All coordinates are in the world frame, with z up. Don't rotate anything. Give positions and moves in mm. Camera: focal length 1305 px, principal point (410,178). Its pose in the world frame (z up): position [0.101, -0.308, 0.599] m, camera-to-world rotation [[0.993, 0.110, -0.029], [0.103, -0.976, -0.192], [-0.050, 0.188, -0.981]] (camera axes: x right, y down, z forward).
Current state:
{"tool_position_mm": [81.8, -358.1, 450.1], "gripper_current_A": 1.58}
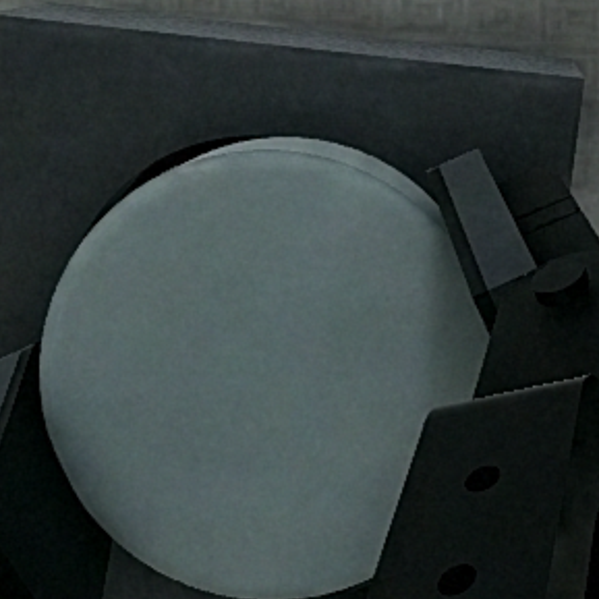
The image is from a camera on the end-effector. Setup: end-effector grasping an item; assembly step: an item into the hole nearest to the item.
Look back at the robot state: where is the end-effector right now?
[81.8, -358.1, 450.1]
